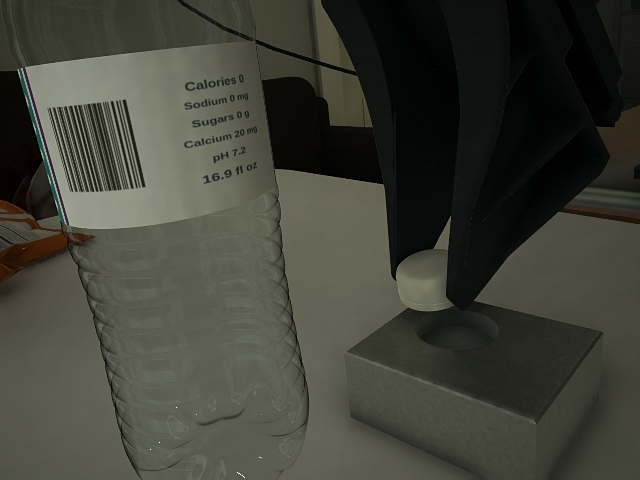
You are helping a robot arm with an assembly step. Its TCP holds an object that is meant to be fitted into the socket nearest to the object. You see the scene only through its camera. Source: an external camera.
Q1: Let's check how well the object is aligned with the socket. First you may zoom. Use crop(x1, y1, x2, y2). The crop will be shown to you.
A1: crop(350, 200, 550, 400)
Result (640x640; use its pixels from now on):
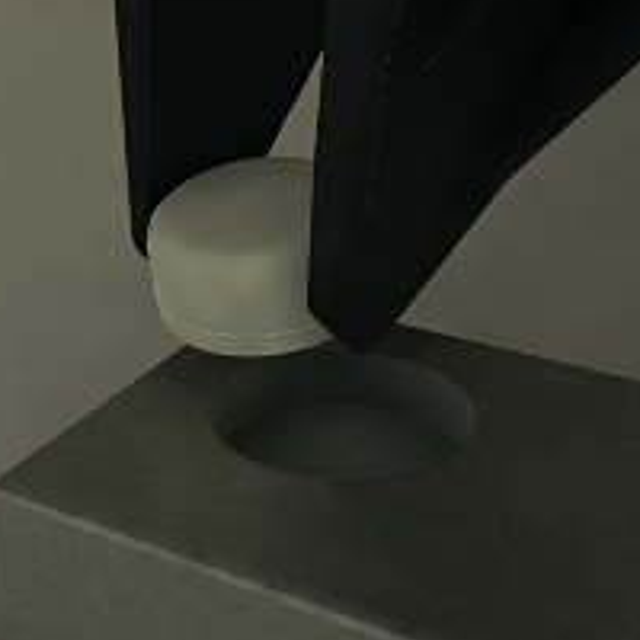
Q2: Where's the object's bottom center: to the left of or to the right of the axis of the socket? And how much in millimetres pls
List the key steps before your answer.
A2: Bottom at [269, 289], socket at [338, 410]
Gap along the axis ≈ 6.9 mm
Pushed straight in, it lands at [271, 338]
Its miss has a component of 64.8 px left
Scale that way ≈ 8.29 px/mm
Offset = 64.8 / 8.29 = 7.8 mm
Final answer: Left, 7.8 mm
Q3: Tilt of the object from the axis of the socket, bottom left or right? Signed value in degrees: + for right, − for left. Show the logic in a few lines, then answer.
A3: Bottom at [269, 289]
10 mm back along its center line: [256, 223]
If it were straight, that would be at [266, 217]
The difference has a component of 10.3 px left
At about 8.12 px/mm, that's 10.3 / 8.12 = 1.3 mm
Its upper end leans asin(1.3 / 10) = 7° that way, so its bottom points right
Final answer: +7
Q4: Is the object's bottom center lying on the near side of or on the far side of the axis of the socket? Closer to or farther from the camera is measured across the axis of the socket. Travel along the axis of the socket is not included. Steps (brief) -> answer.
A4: Bottom at [269, 289], socket at [338, 410]
Gap along the axis ≈ 6.9 mm
Pushed straight in, it lands at [271, 338]
Its miss has a component of 71.6 px to the far side
Scale that way ≈ 3.81 px/mm
Offset = 71.6 / 3.81 = 18.8 mm
Final answer: Far side
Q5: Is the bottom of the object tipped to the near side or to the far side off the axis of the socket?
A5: Far side
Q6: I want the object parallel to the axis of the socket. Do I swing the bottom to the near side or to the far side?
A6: Near side
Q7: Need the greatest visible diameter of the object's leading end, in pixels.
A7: 227 px
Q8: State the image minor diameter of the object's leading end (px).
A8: 123 px
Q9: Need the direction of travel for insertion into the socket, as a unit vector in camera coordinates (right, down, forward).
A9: [0.10, 0.94, 0.33]
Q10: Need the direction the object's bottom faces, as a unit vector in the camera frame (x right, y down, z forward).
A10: [0.25, 0.87, 0.43]
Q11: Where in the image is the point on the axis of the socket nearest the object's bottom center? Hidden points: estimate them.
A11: [337, 357]
